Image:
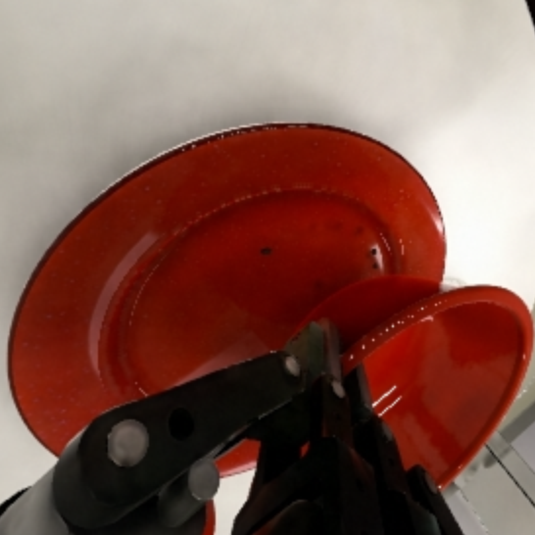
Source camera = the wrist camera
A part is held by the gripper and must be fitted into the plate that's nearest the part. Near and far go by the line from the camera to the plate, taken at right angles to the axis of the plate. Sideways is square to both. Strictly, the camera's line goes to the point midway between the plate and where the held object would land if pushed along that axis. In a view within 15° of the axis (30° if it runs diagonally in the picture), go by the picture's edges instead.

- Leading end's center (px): [356, 345]
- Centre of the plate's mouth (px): [301, 325]
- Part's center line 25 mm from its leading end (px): [378, 376]
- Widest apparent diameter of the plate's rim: 381 px
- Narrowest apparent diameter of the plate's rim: 258 px
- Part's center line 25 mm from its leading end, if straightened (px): [377, 377]
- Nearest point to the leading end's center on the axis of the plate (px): [315, 354]
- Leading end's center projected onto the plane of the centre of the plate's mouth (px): [339, 318]
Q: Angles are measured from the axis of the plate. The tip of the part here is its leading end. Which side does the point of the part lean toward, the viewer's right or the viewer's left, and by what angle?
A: The viewer's left, 2°
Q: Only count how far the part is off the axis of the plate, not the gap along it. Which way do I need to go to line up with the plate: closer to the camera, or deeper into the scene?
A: Closer to the camera.
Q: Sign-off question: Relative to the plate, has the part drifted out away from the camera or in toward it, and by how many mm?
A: Out away from the camera, 14.7 mm
